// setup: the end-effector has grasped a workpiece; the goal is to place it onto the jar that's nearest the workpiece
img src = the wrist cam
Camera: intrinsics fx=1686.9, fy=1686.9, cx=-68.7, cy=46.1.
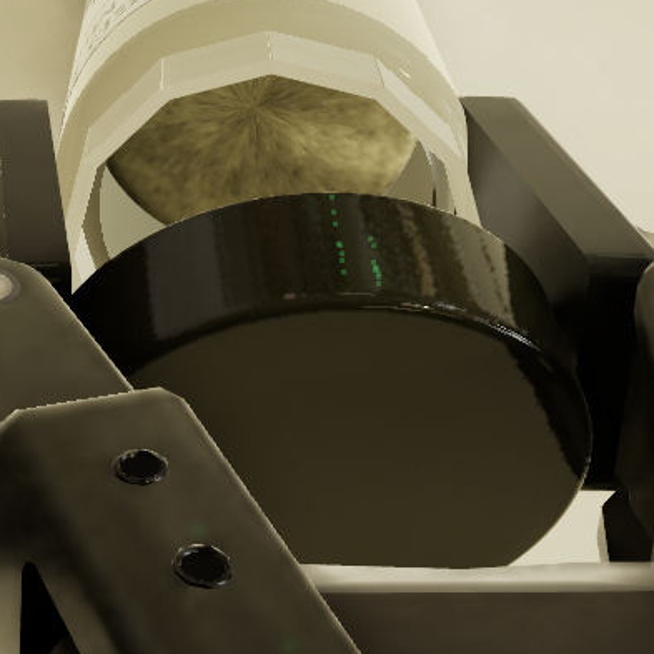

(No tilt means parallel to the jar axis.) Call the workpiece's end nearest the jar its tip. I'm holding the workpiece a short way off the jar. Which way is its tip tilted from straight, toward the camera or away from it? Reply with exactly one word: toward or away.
toward

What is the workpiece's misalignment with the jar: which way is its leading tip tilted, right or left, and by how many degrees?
Left, 4 degrees

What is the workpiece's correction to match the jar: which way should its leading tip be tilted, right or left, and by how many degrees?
Right, 4 degrees

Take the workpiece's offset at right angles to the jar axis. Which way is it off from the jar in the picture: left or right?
Right

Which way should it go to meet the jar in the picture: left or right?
Left

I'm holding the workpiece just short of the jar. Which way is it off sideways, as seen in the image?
Right.

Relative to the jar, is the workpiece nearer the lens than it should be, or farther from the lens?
Farther

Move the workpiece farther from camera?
No

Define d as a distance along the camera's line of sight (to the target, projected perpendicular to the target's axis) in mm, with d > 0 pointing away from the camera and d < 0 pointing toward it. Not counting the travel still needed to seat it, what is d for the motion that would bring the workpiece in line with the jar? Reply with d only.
-5.9
